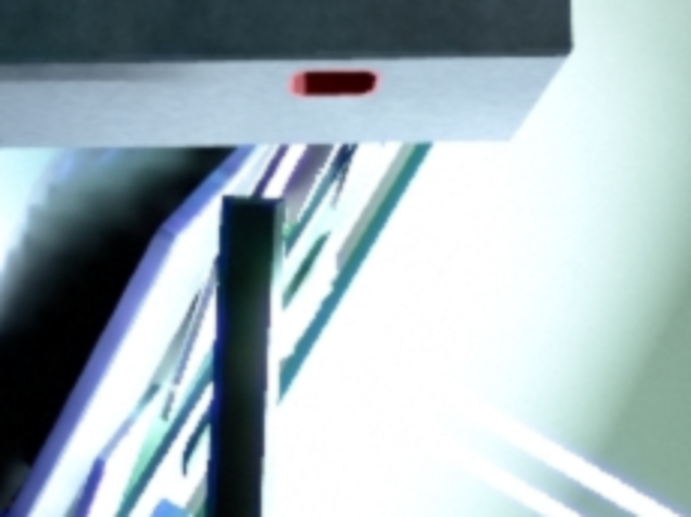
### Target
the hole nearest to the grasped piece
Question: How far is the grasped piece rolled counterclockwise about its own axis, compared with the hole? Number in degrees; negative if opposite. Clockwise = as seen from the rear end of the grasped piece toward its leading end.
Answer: 2
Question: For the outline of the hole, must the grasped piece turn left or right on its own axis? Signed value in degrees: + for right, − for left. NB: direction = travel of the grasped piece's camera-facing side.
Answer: 2
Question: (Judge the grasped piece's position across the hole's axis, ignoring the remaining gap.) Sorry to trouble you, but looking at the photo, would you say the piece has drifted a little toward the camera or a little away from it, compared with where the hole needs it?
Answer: toward
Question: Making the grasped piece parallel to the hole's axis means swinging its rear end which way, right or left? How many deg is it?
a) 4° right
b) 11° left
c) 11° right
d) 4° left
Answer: a
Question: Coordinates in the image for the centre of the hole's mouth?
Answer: (334, 83)
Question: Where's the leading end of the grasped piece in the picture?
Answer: (254, 201)
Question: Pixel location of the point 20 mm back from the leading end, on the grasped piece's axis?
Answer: (242, 447)
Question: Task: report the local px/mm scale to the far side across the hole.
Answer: 3.6
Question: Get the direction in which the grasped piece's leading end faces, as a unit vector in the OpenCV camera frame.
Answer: [0.05, -0.99, 0.14]
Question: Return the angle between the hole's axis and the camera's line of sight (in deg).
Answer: 73°
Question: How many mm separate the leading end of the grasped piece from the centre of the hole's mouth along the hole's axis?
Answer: 11.1 mm
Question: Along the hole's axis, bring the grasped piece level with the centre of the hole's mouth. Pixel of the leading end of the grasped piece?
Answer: (252, 69)
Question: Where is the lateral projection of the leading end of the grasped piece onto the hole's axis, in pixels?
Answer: (337, 210)
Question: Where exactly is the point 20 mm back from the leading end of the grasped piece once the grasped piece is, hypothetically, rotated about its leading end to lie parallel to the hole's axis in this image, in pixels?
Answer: (257, 447)
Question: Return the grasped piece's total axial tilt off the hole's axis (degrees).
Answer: 4°
